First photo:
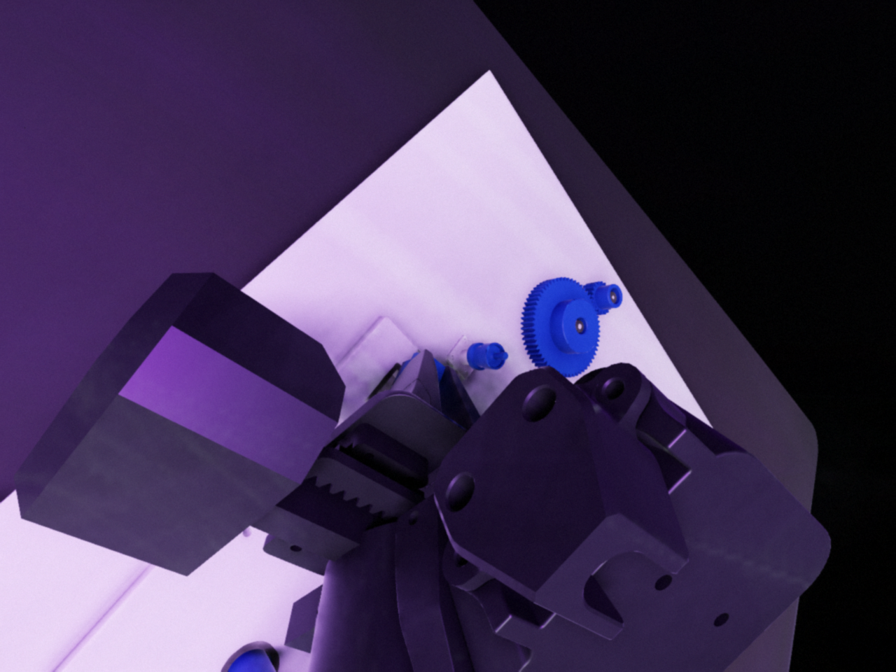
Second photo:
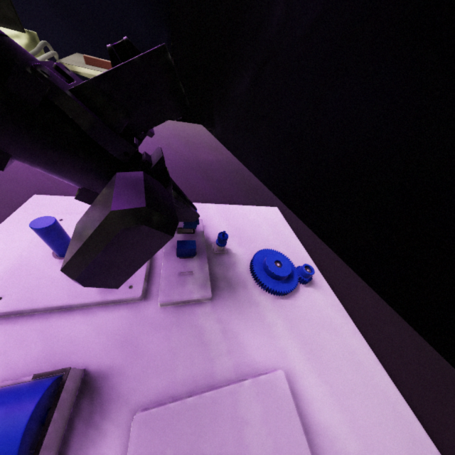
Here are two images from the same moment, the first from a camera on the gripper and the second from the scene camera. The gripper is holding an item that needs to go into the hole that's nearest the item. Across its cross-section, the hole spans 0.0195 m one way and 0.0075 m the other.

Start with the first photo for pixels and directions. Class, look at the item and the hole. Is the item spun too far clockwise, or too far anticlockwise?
anticlockwise
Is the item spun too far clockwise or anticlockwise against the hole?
anticlockwise
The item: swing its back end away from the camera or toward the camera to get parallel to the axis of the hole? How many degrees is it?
Toward, 4.1 degrees
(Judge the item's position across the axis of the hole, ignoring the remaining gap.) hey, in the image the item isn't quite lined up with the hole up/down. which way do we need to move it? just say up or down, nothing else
down
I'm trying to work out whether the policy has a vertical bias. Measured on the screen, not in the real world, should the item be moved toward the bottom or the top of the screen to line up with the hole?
Bottom
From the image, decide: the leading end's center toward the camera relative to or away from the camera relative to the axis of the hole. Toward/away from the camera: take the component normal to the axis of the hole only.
Away
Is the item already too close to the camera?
No
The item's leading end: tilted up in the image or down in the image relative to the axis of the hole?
Down
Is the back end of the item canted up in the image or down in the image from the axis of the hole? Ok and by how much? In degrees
Up, 11.0 degrees
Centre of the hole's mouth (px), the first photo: (390, 389)
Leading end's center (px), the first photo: (400, 381)
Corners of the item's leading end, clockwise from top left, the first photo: (403, 361), (413, 369), (398, 402), (387, 394)
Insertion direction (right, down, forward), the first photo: [-0.57, 0.06, 0.82]
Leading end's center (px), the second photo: (189, 227)
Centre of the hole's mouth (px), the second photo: (185, 230)
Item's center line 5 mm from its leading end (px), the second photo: (189, 224)
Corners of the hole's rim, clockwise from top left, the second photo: (178, 228), (192, 228), (193, 232), (178, 232)
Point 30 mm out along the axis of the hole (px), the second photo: (186, 213)
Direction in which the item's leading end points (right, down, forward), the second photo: [-0.38, 0.73, 0.57]
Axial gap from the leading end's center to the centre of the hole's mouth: 5.7 mm
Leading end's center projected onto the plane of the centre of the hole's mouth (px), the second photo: (188, 230)
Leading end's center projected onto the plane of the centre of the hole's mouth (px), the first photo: (394, 381)
